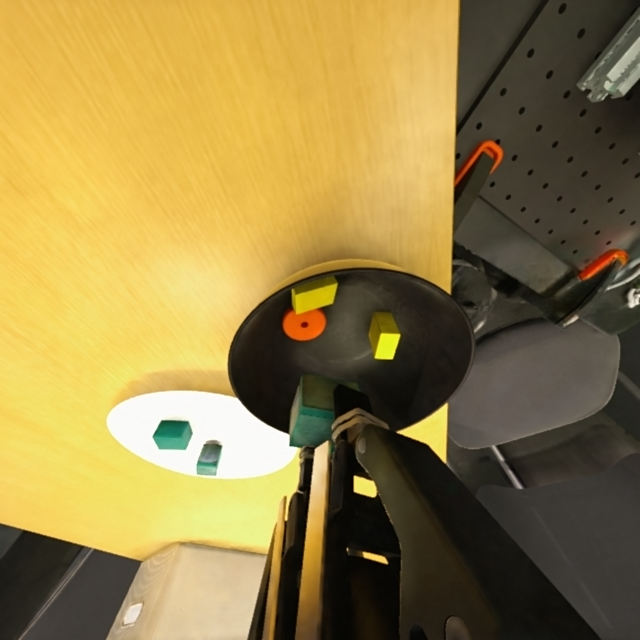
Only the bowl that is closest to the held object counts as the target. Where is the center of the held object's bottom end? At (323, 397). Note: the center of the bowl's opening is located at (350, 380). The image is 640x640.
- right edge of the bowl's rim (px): (467, 367)
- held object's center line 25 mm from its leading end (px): (325, 429)
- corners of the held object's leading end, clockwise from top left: (302, 372), (358, 382), (340, 419), (290, 411)
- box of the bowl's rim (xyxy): [231, 273, 470, 440]
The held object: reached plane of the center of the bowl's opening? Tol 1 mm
no
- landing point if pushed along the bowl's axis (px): (322, 386)
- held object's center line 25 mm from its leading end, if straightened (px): (325, 432)
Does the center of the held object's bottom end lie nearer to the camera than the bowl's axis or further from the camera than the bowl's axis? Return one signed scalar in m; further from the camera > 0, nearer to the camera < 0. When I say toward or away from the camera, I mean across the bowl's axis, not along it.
0.0034
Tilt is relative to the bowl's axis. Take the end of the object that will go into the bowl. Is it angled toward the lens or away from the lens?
Away from the lens
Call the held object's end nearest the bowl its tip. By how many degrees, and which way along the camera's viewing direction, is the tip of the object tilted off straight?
6.6° away from the camera
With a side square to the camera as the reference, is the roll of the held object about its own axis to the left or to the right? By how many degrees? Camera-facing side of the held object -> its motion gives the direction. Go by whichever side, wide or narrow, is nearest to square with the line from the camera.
right, 19.8°
